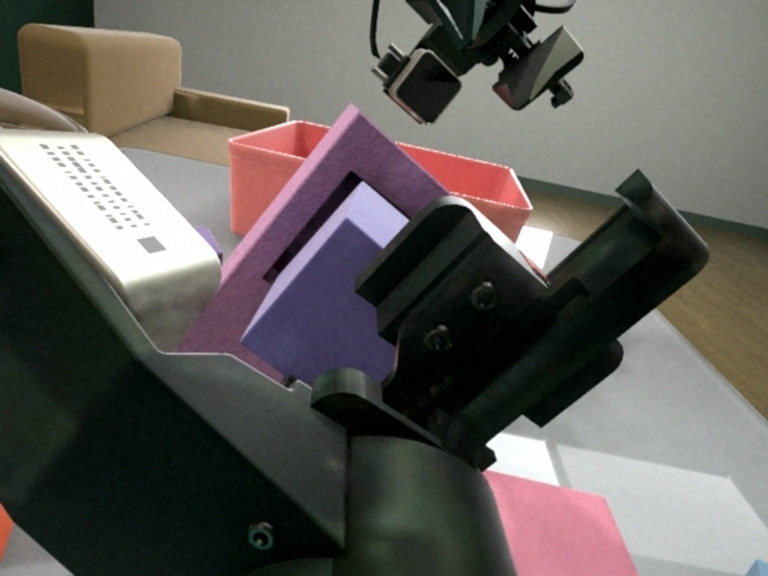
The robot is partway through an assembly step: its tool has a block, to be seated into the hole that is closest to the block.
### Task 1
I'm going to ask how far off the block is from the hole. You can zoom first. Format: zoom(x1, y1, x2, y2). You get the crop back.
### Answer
zoom(170, 130, 510, 470)
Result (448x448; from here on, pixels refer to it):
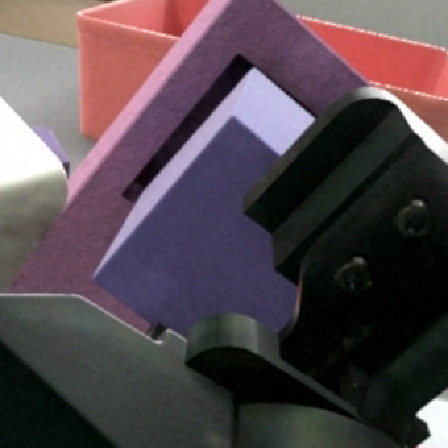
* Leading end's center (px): (265, 188)
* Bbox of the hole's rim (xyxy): [120, 48, 375, 285]
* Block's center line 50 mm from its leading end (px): (250, 255)
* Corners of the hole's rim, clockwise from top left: (240, 48), (375, 160), (260, 285), (120, 195)
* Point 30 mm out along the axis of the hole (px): (266, 215)
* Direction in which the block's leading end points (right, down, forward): [0.06, -0.38, 0.92]
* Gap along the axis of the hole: 11.5 mm

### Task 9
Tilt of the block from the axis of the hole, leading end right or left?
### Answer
Right

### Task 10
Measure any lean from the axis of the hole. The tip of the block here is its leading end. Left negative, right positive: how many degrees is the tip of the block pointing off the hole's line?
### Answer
12°

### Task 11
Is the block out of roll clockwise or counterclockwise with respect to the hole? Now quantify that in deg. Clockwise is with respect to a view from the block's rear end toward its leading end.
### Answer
0°

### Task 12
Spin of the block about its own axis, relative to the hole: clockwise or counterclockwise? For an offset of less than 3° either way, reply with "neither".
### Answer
neither

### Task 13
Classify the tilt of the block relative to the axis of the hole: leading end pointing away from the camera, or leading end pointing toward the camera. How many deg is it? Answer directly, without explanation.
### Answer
Away, 9°

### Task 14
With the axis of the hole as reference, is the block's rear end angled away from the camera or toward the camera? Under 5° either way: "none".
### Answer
Toward
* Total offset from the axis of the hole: 2.9 mm
